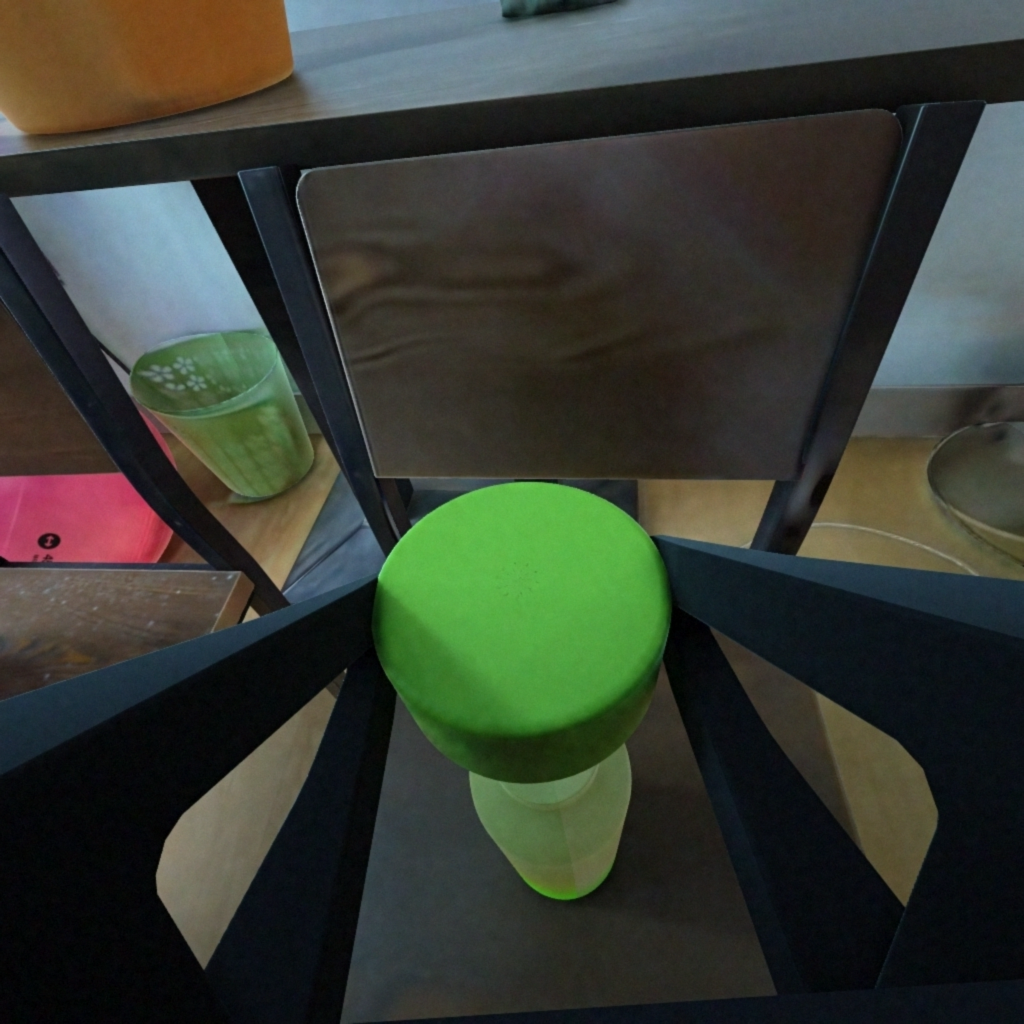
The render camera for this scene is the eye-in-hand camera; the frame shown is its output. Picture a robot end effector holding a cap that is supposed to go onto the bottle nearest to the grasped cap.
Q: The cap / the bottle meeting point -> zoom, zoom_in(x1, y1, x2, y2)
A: zoom_in(260, 500, 770, 1010)
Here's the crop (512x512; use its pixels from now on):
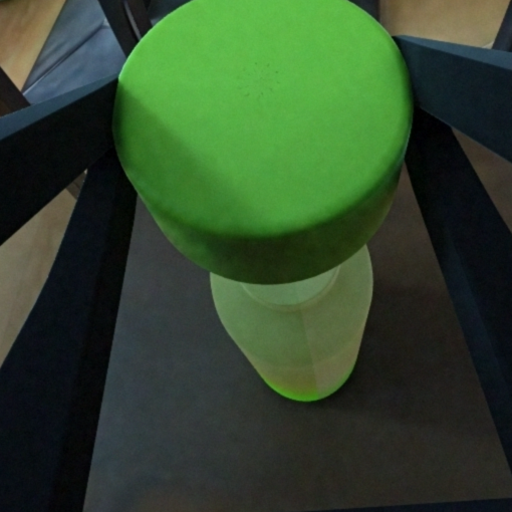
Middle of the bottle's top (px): (284, 241)
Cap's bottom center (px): (269, 148)
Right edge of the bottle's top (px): (341, 240)
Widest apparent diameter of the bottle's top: 120 px
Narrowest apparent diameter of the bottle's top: 112 px
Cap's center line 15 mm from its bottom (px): (261, 104)
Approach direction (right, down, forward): [0.11, 0.65, 0.75]
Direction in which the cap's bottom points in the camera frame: [0.10, 0.69, 0.72]
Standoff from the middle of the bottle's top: 106.4 mm
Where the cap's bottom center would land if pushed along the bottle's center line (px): (295, 283)
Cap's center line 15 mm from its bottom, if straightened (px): (261, 108)
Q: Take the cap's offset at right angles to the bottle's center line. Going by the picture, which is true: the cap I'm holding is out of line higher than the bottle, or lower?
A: lower
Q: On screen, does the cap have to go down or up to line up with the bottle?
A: Up
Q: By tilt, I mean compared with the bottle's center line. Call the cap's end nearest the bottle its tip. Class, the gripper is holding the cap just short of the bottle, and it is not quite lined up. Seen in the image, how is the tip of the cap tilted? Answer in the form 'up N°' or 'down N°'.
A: down 3°
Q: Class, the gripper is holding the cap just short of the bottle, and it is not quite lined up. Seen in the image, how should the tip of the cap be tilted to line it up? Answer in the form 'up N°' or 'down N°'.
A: up 3°
